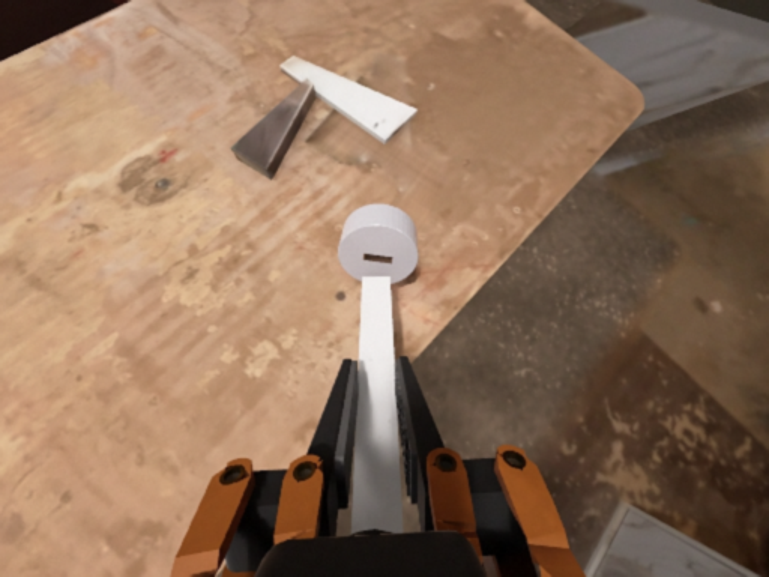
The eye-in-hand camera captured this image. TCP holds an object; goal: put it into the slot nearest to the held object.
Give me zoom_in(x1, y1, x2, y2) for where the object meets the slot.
zoom_in(270, 220, 430, 380)
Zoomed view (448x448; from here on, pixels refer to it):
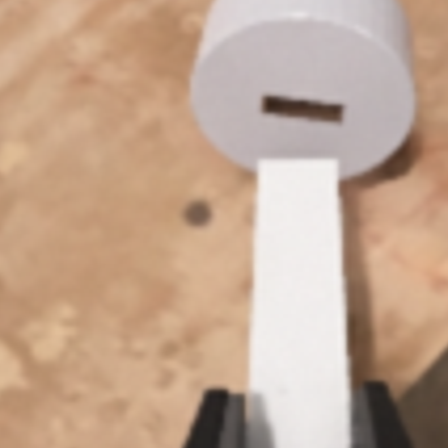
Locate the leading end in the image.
(298, 167)
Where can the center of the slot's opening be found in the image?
(302, 109)
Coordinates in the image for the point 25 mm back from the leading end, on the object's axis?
(298, 239)
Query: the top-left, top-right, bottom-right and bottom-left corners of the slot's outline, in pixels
(266, 96), (341, 105), (337, 122), (264, 112)
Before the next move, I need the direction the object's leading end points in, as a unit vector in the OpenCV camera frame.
[-0.02, -0.75, 0.66]
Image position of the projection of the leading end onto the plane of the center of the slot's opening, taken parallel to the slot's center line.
(303, 107)
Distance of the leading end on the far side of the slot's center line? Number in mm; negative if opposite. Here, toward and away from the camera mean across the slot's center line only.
-0.7
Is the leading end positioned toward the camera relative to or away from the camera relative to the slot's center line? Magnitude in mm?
0.7 mm toward
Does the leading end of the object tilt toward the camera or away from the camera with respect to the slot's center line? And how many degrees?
0 degrees
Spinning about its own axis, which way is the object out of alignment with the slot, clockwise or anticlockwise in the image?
It's out anticlockwise.
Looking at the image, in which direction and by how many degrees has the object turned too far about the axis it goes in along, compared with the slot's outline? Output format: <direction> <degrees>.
counterclockwise 8
